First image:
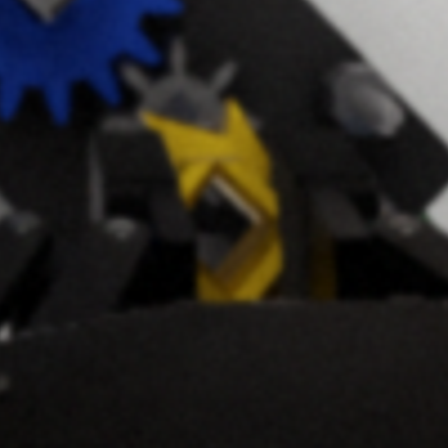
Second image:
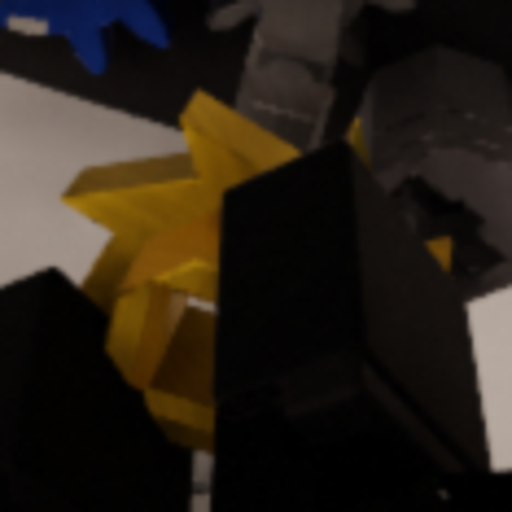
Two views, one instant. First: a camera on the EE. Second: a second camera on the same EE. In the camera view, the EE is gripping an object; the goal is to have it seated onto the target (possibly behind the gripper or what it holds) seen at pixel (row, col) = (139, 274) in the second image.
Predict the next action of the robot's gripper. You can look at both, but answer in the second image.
Swing the object's back end 5 deg right and 7 deg away from the camera, pivoting on its leading end. Shift the object 5.8 mm toward the camera. Then guide it straight on.
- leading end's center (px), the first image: (205, 222)
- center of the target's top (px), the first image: (216, 167)
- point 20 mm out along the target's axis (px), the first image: (242, 199)
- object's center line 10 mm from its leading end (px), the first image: (217, 228)
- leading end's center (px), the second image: (255, 269)
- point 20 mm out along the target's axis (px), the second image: (244, 288)
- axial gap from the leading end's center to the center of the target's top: 10.5 mm
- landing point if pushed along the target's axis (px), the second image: (269, 195)
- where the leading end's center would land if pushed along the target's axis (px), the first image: (194, 205)
